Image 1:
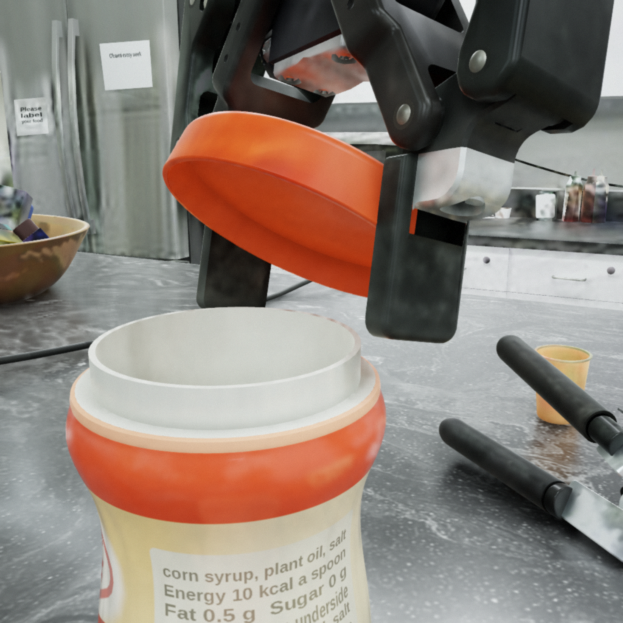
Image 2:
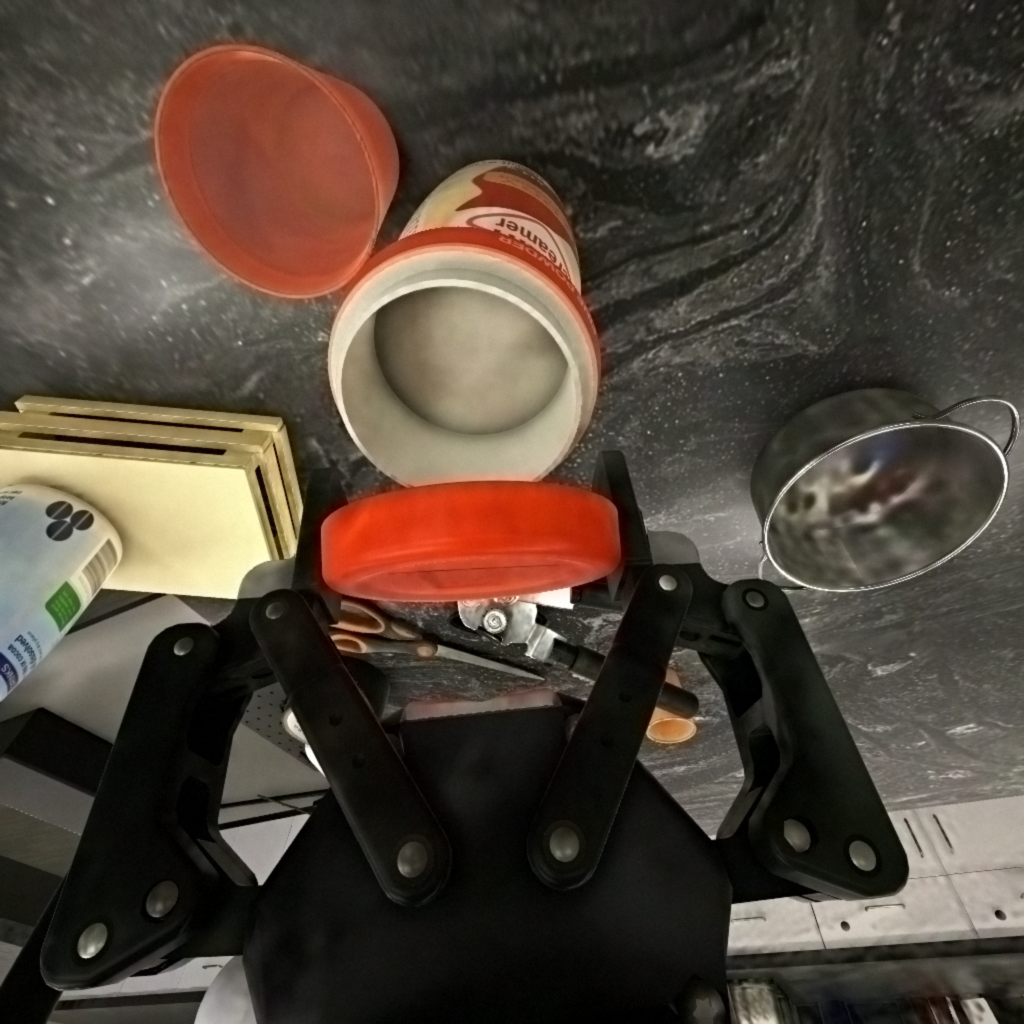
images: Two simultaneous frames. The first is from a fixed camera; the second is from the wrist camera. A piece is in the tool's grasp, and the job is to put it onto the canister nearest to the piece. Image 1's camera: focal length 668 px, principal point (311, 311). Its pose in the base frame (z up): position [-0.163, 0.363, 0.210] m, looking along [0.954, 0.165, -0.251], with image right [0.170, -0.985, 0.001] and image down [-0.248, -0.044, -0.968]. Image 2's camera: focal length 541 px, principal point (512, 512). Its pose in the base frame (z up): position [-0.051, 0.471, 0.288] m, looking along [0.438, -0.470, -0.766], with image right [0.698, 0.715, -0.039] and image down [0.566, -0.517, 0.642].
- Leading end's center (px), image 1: (295, 239)
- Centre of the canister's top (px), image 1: (227, 339)
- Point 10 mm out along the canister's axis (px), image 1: (226, 299)
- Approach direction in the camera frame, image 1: [0.00, 0.97, 0.25]
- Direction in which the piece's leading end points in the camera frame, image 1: [-0.39, 0.90, -0.19]
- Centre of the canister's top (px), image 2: (458, 406)
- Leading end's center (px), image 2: (473, 528)
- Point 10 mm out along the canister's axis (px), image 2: (454, 426)
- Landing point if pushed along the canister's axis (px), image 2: (480, 478)
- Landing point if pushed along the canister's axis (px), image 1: (295, 320)

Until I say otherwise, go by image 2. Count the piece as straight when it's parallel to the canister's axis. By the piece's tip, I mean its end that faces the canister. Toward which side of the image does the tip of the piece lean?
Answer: Left

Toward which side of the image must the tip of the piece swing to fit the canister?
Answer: Right

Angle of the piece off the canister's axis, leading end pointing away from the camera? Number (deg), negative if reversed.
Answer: -32.7

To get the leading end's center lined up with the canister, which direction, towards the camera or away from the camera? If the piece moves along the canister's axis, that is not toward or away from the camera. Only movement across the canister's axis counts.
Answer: Towards

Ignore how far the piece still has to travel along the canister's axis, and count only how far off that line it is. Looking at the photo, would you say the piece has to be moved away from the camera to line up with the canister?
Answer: No

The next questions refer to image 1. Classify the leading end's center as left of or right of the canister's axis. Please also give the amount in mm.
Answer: Right, 17.2 mm

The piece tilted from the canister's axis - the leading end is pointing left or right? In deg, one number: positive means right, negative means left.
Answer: -24.9

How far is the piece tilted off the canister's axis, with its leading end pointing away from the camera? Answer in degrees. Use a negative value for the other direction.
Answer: -25.0

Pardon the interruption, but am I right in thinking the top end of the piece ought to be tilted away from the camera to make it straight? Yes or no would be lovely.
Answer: No
